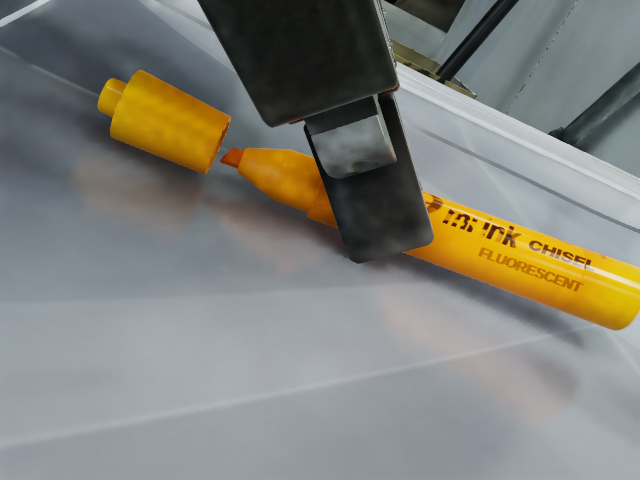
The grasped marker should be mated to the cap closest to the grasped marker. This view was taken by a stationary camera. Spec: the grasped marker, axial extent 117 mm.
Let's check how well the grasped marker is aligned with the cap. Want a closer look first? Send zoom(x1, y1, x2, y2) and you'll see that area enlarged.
zoom(170, 60, 360, 250)
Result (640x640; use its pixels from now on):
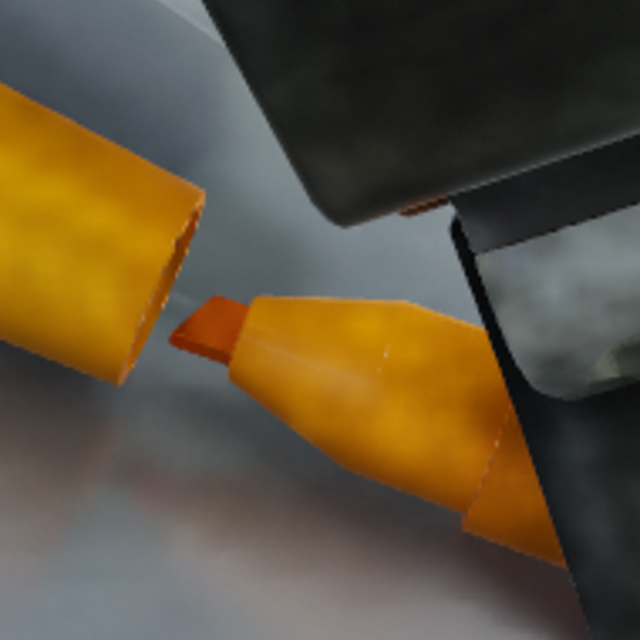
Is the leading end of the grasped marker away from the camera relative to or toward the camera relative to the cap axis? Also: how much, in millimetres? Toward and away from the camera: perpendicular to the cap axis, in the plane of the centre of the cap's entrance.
Can't tell exactly from this view: somewhere between 4 mm toward and 11 mm away. A closer look or another angle would help.
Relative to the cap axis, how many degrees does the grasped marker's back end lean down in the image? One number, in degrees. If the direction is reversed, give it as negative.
-5
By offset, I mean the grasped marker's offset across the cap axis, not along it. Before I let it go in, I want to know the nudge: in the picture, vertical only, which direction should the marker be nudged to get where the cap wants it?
Up
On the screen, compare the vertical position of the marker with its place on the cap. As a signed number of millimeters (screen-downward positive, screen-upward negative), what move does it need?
-2 mm
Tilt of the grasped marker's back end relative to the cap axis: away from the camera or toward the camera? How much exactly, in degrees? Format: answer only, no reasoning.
2° toward
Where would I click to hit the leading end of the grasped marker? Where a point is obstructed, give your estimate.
(177, 320)
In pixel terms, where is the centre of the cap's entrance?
(163, 289)
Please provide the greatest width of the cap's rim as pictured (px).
183
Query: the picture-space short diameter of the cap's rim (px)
13
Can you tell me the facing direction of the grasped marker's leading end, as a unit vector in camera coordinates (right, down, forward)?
[-0.94, -0.33, -0.08]
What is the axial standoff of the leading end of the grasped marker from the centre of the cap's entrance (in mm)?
2
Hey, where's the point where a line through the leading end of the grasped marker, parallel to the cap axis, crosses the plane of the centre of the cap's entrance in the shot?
(158, 312)
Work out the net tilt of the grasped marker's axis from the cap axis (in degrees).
5
